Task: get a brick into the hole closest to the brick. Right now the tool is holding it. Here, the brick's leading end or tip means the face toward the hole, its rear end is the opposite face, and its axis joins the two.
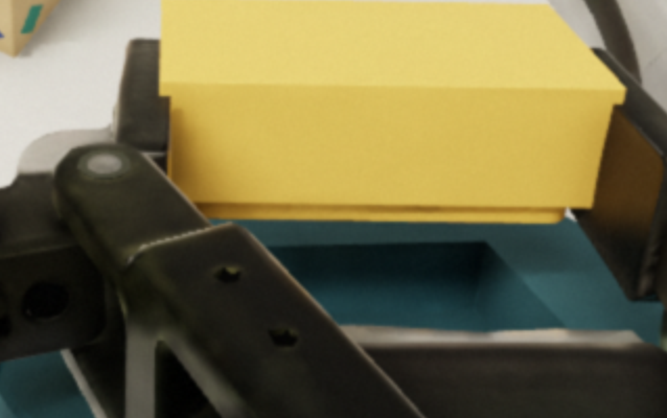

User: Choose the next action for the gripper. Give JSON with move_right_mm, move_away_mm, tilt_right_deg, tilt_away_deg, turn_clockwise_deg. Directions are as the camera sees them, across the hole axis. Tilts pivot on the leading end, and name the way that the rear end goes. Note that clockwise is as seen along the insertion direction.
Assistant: {"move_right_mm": 0.0, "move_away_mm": 2.5, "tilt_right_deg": 0, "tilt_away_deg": 8, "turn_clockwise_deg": -8}
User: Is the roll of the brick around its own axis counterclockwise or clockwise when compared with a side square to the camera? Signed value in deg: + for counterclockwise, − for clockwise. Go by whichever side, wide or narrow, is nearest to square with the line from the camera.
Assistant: 12.7
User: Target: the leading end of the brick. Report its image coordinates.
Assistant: (359, 175)
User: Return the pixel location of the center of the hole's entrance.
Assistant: (346, 291)
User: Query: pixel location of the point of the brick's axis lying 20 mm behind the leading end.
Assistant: (371, 61)
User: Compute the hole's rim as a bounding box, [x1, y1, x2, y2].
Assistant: [142, 241, 577, 355]
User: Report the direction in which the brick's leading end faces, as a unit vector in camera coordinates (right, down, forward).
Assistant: [-0.02, 0.92, 0.38]
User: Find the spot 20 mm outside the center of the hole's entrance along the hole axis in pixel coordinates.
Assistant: (358, 180)
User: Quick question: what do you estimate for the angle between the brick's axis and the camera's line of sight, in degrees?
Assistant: 59.6 degrees
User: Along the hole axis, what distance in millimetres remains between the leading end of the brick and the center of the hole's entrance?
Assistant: 22 mm
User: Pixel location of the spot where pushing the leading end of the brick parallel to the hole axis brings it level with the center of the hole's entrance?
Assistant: (345, 298)
